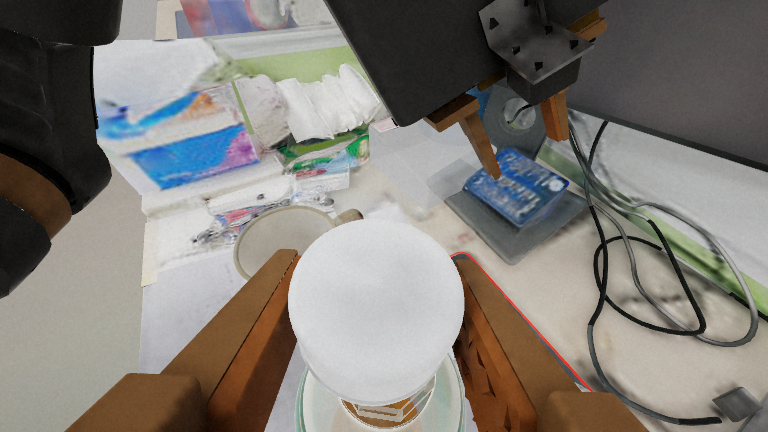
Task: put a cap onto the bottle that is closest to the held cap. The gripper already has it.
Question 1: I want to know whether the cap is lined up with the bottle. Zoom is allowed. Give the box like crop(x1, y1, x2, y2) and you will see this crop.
crop(270, 152, 550, 432)
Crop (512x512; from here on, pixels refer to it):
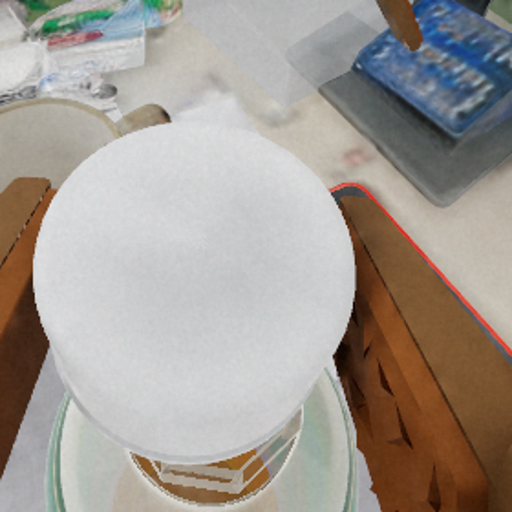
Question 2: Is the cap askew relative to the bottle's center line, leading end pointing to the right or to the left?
Left
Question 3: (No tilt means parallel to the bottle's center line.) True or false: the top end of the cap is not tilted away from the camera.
True
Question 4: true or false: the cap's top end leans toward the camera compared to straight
true
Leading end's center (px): (190, 305)
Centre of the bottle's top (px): (212, 373)
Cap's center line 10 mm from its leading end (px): (194, 267)
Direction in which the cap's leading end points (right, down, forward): [-0.07, 0.65, 0.75]
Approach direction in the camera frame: [-0.03, 0.68, 0.74]
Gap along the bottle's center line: 15.6 mm
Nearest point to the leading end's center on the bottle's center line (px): (218, 328)
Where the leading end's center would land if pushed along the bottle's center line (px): (189, 352)
